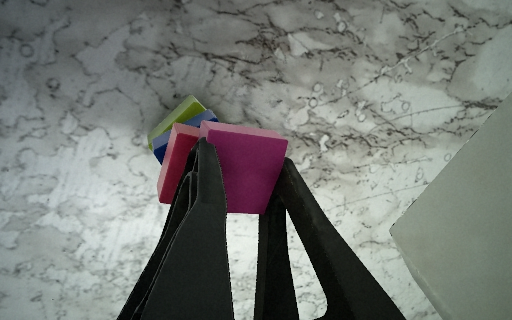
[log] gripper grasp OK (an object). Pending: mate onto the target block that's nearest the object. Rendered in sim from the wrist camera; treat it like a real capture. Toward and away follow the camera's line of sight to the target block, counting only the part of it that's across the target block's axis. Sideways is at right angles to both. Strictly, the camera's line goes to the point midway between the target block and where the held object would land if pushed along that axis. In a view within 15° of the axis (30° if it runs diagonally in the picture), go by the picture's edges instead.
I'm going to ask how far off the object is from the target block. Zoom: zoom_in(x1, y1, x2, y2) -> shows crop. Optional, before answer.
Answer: zoom_in(120, 30, 350, 260)
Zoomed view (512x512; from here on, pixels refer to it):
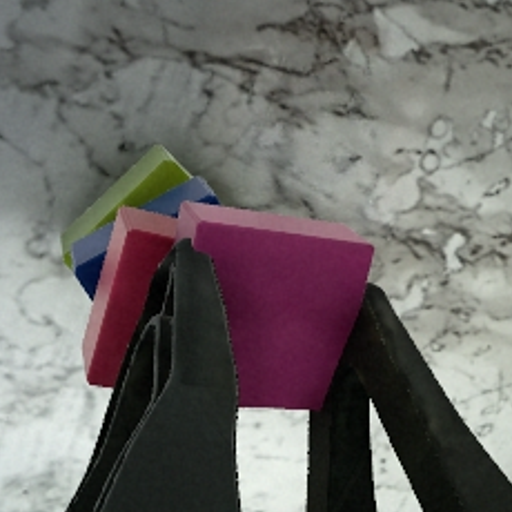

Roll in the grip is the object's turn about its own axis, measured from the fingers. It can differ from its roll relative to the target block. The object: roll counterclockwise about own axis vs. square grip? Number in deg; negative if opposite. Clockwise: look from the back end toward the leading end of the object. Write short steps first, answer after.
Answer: Across its leading end, its midline runs from (233, 373) to (265, 211)
Square in the fingers, that would run from (223, 372) to (275, 213)
So it's rolled about 7° counterclockwise
So: 7

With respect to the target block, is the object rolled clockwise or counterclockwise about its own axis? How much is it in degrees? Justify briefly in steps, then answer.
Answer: Across its leading end, its midline runs from (233, 373) to (265, 211)
Matched to the target block, that would run from (225, 372) to (273, 213)
So it's rolled about 6° counterclockwise
So: 6 degrees counterclockwise

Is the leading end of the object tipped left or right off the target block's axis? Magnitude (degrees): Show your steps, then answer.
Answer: Leading end at (249, 294)
10 mm back along its center line: (264, 314)
If it were straight, that would be at (263, 317)
The difference has a component of 2.3 px right
At about 6.07 px/mm, that's 2.3 / 6.07 = 0.4 mm
Its back end leans asin(0.4 / 10) = 2° that way, so its leading end points left
So: 2 degrees left

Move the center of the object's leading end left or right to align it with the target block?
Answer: Left

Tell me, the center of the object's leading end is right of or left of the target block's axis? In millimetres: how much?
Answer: 11.3 mm right

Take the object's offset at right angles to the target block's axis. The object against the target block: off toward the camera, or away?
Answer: toward the camera

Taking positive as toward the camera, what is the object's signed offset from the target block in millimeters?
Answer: +0.7 mm
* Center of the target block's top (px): (192, 326)
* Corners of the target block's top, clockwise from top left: (128, 227), (297, 266), (248, 411), (84, 387)
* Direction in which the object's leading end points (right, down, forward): [-0.32, -0.32, 0.89]
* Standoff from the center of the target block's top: 1.3 mm
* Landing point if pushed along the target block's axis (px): (247, 292)
